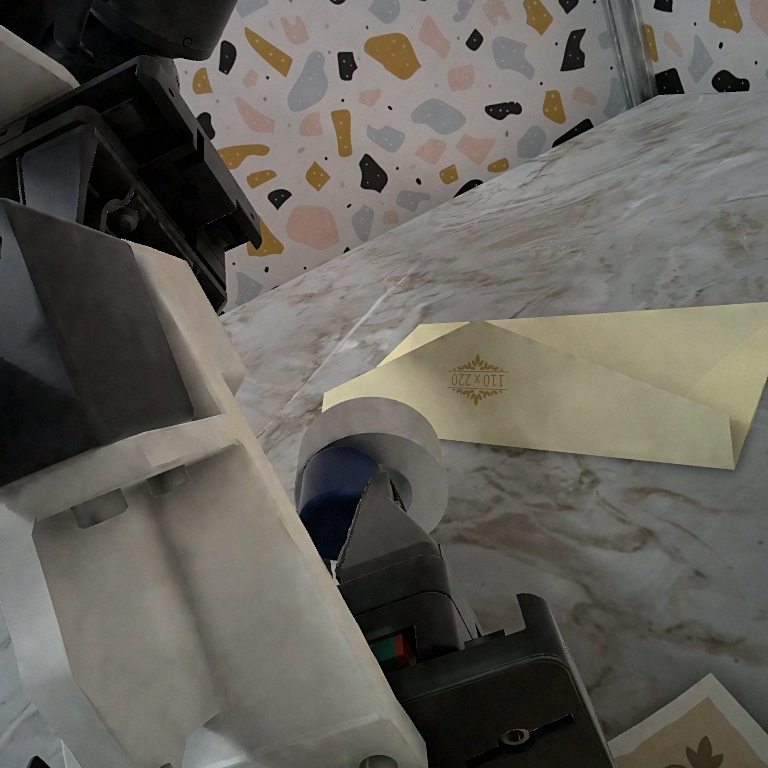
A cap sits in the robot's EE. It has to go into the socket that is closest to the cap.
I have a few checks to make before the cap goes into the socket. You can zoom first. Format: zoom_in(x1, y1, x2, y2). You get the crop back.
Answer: zoom_in(210, 370, 460, 620)
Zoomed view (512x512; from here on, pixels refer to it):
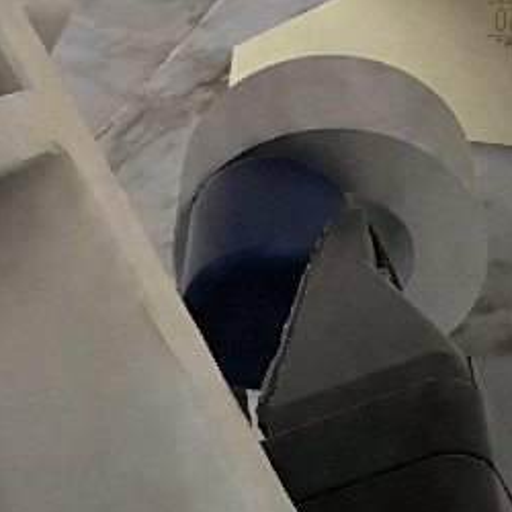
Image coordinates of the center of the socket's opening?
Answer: [332, 260]
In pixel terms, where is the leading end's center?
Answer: [272, 224]
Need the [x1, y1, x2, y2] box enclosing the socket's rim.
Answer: [248, 192, 414, 325]
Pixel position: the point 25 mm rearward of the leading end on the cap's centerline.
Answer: [268, 325]
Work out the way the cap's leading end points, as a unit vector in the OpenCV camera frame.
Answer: [-0.04, -0.44, 0.90]
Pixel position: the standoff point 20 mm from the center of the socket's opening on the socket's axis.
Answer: [335, 343]
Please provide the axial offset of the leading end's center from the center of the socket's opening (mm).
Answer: 0.9 mm
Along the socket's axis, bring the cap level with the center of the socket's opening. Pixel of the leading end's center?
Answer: [272, 220]
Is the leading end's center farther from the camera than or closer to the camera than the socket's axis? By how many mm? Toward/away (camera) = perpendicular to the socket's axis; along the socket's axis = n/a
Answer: Closer, 8.3 mm
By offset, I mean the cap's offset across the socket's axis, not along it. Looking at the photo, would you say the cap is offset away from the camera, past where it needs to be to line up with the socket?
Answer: No
